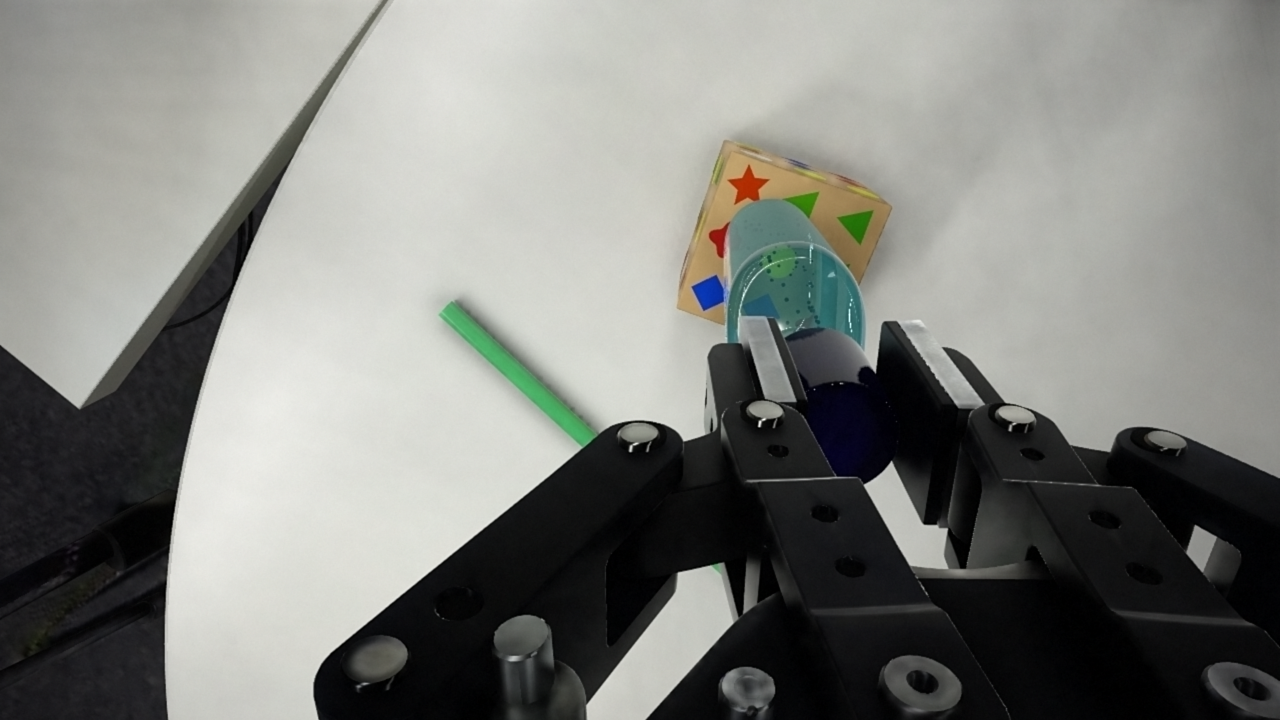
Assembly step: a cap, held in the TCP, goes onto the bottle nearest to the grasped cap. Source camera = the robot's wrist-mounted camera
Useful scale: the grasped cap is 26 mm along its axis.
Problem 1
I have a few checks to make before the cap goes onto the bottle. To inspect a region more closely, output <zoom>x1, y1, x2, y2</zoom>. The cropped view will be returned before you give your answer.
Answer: <zoom>690, 240, 920, 470</zoom>
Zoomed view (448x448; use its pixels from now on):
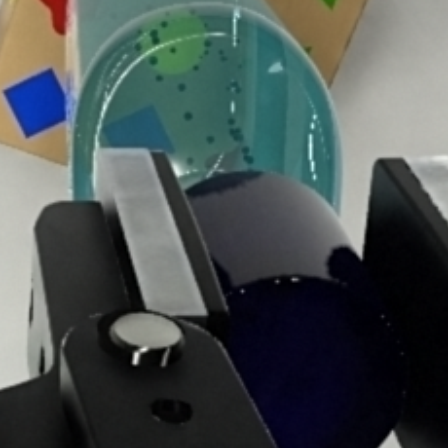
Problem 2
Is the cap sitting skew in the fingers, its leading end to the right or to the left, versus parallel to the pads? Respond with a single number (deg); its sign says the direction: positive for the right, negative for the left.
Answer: 2
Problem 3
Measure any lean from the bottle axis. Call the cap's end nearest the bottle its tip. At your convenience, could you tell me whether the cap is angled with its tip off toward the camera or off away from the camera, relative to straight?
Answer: Toward
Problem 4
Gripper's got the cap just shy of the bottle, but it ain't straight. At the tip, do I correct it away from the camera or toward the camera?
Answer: Away
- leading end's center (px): (242, 265)
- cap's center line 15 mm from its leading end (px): (265, 331)
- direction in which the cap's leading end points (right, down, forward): [0.04, -0.42, 0.91]
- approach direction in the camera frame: [0.09, -0.32, 0.94]
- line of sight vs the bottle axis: 19°
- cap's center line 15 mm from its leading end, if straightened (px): (259, 317)
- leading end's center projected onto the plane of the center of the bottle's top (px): (233, 237)
